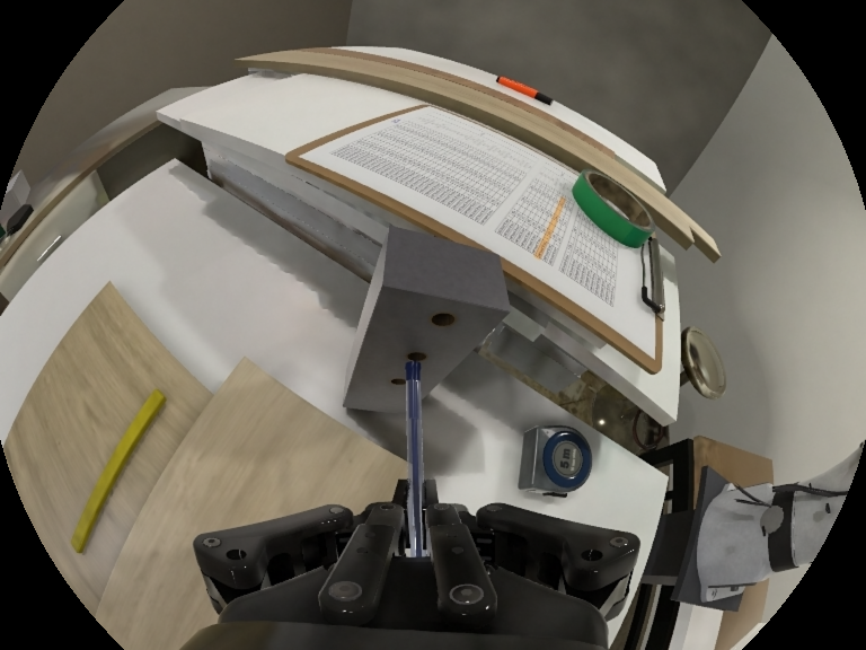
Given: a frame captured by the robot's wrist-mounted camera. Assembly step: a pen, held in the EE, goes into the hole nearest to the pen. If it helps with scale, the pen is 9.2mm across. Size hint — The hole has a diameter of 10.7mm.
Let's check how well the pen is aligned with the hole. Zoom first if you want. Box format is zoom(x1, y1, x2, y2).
zoom(340, 330, 460, 450)
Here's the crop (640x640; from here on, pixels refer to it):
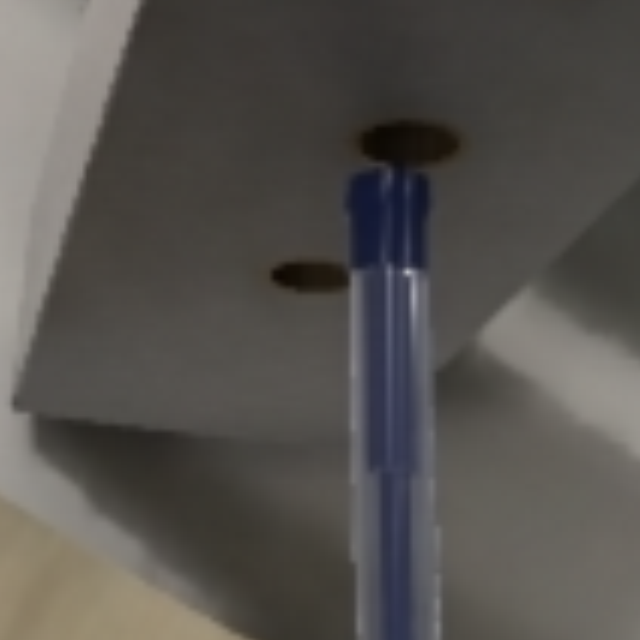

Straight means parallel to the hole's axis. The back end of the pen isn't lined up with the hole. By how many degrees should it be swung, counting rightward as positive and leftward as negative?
-2°

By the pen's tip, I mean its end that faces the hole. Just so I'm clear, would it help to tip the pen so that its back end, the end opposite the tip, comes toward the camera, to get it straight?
Yes

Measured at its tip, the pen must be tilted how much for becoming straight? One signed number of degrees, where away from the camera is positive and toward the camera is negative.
+4°

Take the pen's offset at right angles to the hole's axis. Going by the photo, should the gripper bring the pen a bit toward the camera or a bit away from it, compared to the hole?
A bit away from the camera, 2 mm.

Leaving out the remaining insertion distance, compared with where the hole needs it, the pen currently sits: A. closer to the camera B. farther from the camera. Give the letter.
A
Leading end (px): (387, 184)
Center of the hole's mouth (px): (408, 144)
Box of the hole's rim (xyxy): [356, 122, 459, 166]
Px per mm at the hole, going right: 9.6
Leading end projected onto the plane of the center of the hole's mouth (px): (388, 134)
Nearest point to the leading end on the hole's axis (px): (407, 193)
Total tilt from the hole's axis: 5 degrees
